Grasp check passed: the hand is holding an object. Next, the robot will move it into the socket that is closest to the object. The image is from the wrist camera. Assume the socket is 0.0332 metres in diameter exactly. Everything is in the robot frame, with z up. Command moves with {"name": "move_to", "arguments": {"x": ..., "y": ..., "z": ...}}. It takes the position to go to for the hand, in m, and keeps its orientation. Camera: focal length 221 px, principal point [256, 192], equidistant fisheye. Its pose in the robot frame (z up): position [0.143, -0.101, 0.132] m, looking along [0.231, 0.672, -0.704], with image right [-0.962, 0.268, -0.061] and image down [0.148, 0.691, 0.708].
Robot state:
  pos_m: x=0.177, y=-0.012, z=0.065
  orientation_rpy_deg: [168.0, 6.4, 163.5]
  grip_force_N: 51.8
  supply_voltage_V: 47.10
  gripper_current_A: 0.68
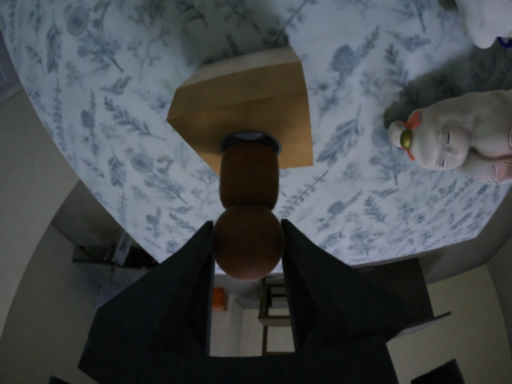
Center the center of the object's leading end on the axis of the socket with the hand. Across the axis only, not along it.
{"name": "move_to", "arguments": {"x": 0.178, "y": -0.010, "z": 0.064}}

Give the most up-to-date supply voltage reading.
47.10 V
